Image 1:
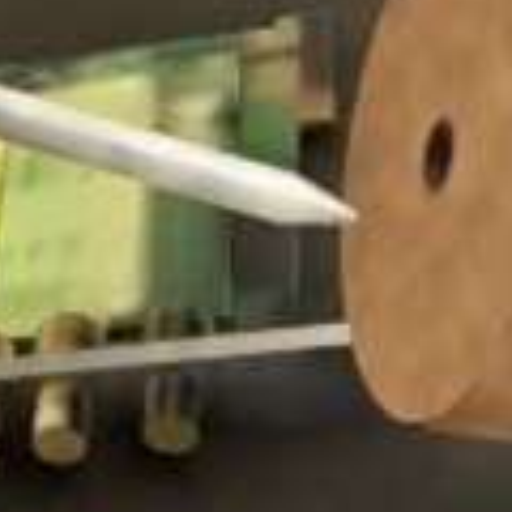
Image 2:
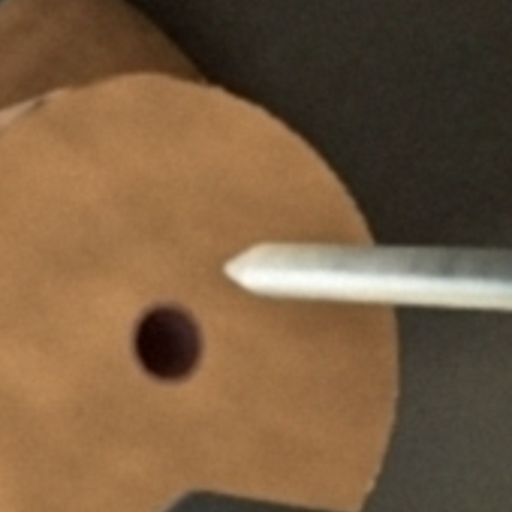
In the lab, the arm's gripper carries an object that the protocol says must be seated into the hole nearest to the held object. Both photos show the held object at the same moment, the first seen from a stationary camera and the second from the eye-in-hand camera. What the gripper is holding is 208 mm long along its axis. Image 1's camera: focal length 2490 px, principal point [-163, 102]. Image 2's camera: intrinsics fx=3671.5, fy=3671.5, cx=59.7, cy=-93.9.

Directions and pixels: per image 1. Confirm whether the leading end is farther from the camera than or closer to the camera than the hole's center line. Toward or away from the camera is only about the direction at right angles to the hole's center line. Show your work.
Image 1: leading end at [355, 218], hole at [438, 155]
Image 2: leading end at [229, 268], hole at [167, 343]
Let g be the gap along the axis, d the offset away from image 1's camera, and s the offset downward in image 1
s ≈ 5.9 mm
In image 1 it looks 5.6 mm out along the axis: 0.93 g + 0.36 d - 0.01 s = 5.6
In image 2 it looks 6.0 mm out along the axis: 0.48 g + 0.77 d + 0.41 s = 6.0
Solving: g = 5.6 mm, d = 1.1 mm
Final answer: farther
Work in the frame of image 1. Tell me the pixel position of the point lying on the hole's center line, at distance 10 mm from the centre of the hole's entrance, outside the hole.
[318, 138]
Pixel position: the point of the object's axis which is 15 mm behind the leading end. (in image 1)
[180, 166]
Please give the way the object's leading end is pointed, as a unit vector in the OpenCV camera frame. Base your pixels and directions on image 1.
[0.95, 0.28, 0.11]
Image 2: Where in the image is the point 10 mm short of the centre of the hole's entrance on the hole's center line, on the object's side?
[229, 330]
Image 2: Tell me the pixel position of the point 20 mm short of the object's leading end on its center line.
[357, 274]
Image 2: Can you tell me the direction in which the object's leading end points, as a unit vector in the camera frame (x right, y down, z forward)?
[-0.43, 0.07, 0.90]
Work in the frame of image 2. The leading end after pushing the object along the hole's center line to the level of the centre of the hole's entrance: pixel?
[195, 277]
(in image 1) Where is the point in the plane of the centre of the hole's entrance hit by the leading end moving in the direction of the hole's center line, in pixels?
[422, 227]
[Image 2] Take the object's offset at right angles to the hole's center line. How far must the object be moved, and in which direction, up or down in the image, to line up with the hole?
4.6 mm down
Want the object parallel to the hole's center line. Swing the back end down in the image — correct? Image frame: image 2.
no
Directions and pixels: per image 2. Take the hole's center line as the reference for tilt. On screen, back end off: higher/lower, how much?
Lower, 8°
